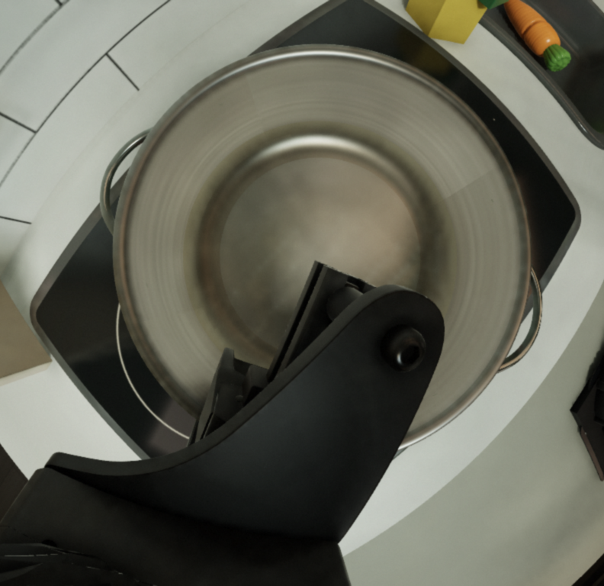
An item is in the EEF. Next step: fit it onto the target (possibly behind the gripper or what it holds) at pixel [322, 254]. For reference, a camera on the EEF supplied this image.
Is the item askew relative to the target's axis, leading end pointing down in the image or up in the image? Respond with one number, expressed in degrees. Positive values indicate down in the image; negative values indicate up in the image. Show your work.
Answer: Leading end at (321, 255)
50 mm back along its center line: (332, 235)
If it were straight, that would be at (338, 239)
The difference has a component of 3.6 px up in the image
At about 3.98 px/mm, that's 3.6 / 3.98 = 0.9 mm
Its tail end leans asin(0.9 / 50) = 1° that way, so its leading end points down in the image
Final answer: +1
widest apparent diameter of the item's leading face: 230 px
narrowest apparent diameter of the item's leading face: 226 px
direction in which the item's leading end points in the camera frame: [0.16, -0.02, 0.99]
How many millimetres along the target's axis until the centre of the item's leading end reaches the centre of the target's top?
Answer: Unclear when looking along the axis: about 0 to 14 mm. A look from the side would help.
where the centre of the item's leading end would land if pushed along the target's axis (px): (321, 255)
